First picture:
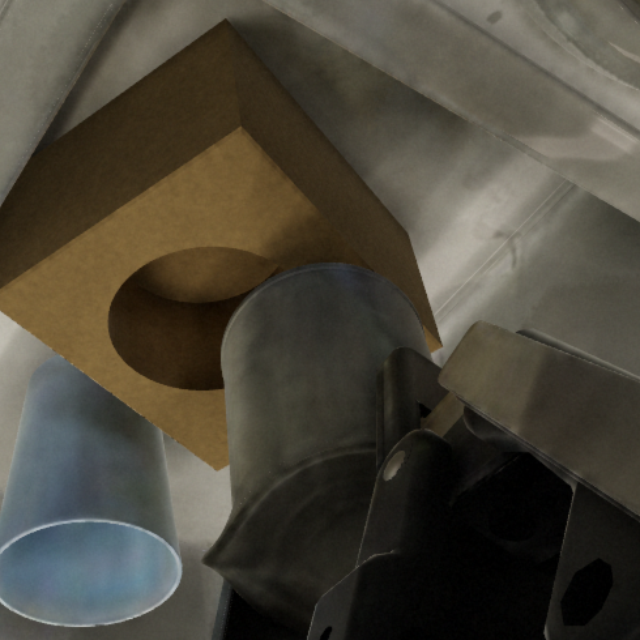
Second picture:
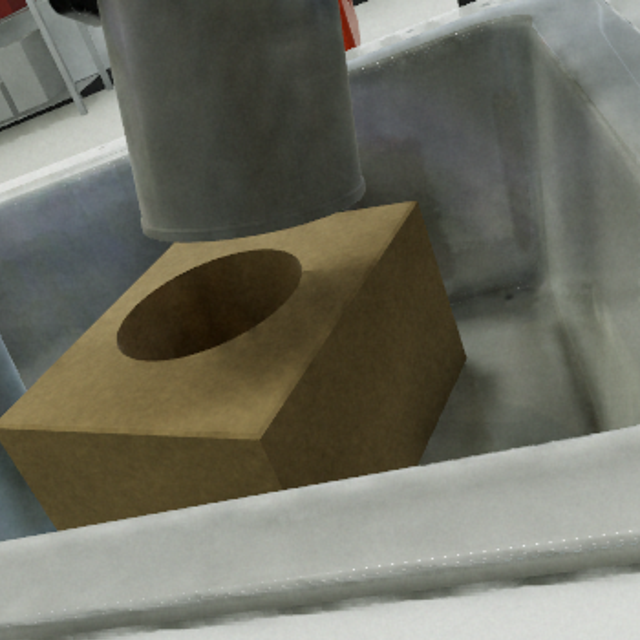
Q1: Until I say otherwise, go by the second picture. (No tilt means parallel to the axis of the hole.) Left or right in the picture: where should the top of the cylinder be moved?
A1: Left
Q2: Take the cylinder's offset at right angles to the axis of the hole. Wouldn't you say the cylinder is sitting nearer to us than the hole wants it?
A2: Yes
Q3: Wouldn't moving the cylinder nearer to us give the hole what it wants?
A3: No
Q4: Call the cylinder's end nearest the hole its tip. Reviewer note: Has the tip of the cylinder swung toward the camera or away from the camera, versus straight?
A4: The tip has swung 5° toward the camera.
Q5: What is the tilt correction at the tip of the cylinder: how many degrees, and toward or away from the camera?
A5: 5° away from the camera
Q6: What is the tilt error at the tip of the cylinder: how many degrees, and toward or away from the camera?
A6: 5° toward the camera
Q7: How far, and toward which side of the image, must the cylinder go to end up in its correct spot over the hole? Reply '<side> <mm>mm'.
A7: left 17mm
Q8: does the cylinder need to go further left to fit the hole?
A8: yes
